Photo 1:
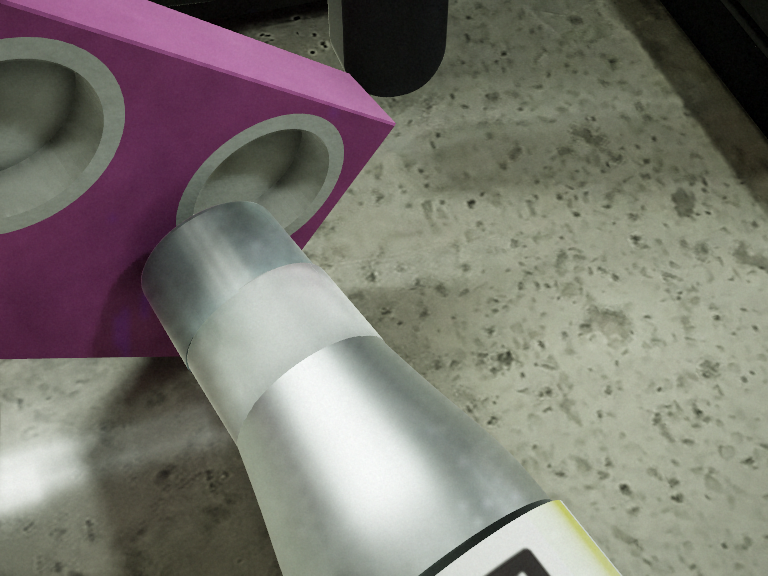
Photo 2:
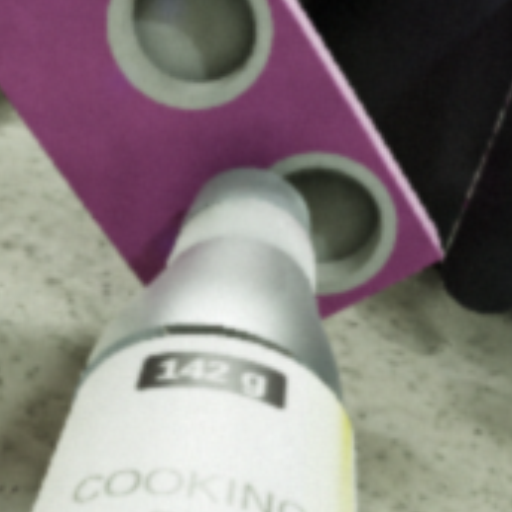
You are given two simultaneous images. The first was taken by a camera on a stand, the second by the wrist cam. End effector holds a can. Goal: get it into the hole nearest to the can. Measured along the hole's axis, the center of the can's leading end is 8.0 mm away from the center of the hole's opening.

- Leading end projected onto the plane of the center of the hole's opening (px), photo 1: (189, 227)
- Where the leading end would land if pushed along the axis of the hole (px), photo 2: (252, 208)
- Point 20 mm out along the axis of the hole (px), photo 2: (318, 258)
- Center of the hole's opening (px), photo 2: (318, 226)

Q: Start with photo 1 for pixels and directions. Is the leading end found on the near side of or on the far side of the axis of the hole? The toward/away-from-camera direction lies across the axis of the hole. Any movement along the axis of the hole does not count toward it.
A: Near side
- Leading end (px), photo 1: (206, 251)
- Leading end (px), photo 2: (250, 220)

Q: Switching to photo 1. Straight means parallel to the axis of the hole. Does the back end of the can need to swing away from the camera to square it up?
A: No

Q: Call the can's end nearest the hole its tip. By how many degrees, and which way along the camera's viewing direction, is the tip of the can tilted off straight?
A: 3.3° toward the camera
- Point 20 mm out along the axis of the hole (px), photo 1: (309, 248)
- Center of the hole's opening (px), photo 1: (263, 191)
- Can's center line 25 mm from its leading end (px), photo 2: (241, 266)
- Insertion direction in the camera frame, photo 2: [0.01, -0.36, 0.93]
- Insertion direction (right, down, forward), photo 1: [-0.57, -0.69, 0.44]
